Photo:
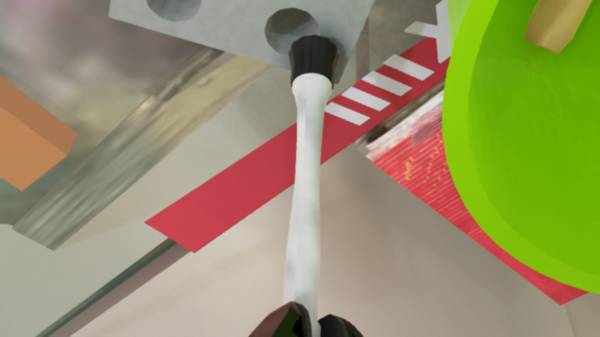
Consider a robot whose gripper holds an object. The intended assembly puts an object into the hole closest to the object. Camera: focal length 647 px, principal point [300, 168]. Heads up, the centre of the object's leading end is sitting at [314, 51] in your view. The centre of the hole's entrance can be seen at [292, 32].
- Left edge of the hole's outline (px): [264, 30]
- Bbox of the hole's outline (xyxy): [264, 7, 320, 56]
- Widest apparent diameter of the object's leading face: 51 px
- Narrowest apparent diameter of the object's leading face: 35 px
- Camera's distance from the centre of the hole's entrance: 18.6 cm
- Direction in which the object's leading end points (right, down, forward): [0.05, -0.84, 0.55]
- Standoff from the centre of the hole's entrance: 3.0 mm
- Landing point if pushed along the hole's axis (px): [314, 45]
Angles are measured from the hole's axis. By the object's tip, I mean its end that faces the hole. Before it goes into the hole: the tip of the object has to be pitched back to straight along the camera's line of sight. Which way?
Away from the lens
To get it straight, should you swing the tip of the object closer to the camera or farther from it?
farther
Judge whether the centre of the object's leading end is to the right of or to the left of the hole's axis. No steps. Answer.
Right
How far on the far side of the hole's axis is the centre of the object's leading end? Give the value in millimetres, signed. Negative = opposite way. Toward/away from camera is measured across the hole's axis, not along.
3.4
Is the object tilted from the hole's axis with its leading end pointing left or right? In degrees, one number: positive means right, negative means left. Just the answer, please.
-1
